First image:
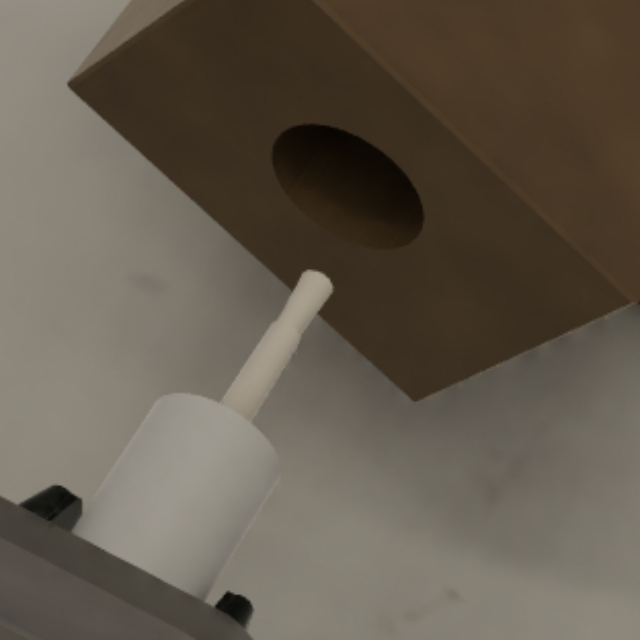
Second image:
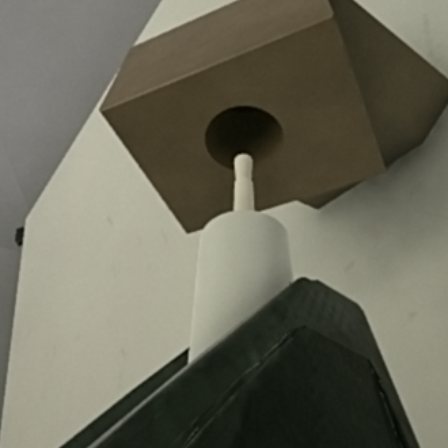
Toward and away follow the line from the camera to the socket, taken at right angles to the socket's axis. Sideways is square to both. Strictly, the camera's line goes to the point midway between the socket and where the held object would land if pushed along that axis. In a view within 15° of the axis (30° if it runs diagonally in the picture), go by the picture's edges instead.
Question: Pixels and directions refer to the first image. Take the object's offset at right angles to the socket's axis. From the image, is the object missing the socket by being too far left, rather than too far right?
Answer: No

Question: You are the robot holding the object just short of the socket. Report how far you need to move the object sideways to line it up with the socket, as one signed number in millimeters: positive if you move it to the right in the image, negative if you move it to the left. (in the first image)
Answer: -3.1 mm

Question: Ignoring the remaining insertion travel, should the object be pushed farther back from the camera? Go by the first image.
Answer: Yes.
